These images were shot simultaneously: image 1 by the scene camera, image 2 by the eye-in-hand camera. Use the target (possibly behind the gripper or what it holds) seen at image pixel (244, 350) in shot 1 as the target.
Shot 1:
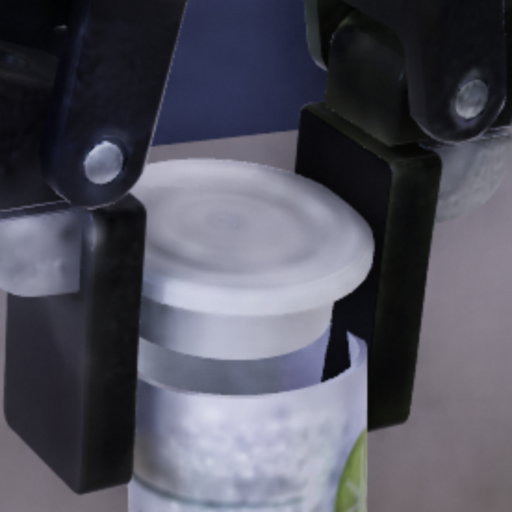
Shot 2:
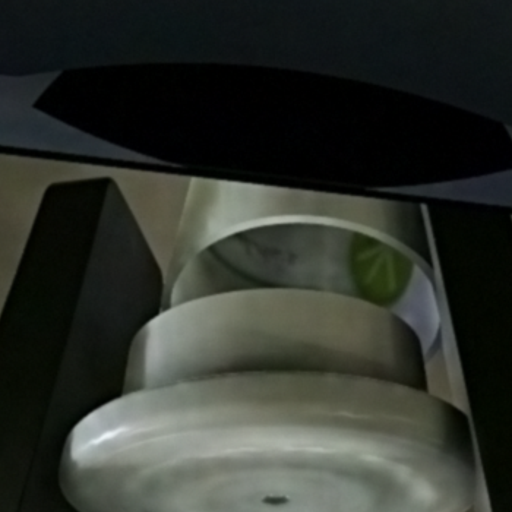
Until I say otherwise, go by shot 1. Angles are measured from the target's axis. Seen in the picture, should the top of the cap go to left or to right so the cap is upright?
left

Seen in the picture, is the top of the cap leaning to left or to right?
right

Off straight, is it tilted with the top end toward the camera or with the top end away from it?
Top toward

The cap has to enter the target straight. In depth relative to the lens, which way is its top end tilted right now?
Toward the lens

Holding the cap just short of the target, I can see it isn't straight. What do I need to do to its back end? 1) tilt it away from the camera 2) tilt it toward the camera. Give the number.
1

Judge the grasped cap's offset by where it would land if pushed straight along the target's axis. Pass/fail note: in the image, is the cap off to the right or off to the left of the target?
Off to the left

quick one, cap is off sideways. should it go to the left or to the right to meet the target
to the right

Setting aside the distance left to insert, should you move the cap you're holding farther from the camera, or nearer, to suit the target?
Nearer
